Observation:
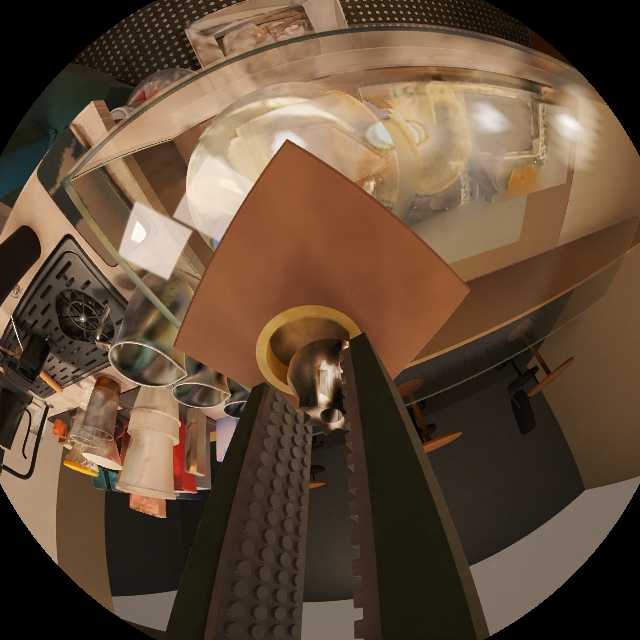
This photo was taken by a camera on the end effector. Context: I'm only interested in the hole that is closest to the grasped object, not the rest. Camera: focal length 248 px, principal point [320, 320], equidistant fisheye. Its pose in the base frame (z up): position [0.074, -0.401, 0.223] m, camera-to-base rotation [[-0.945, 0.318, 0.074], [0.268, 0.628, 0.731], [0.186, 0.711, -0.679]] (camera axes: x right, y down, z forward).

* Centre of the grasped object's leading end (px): [330, 374]
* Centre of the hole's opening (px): [311, 356]
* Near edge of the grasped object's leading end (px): [326, 338]
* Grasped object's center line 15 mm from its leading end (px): [330, 408]
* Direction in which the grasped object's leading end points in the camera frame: [0.02, -0.43, 0.90]
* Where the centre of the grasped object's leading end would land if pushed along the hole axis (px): [328, 367]
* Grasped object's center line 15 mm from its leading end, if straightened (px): [335, 407]
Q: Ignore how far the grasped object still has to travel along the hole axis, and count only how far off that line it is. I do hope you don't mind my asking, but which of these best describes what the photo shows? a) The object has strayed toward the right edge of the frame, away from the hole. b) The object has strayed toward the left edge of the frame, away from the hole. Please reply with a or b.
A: a
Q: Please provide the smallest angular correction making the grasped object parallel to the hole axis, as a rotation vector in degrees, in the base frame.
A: [-1, -5, -2]
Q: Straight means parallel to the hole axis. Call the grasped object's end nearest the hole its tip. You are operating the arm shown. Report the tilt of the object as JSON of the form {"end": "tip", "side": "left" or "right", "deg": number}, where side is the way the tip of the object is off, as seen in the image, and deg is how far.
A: {"end": "tip", "side": "right", "deg": 5}
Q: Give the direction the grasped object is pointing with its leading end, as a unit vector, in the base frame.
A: [-0.09, 0.39, -0.92]
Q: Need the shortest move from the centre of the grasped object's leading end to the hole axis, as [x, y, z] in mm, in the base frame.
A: [4.1, -5.8, -2.3]
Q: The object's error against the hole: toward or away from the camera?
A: Away
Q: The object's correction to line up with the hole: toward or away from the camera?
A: Toward
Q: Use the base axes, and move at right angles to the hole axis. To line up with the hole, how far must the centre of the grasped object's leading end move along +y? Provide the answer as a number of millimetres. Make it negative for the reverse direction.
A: -5.8
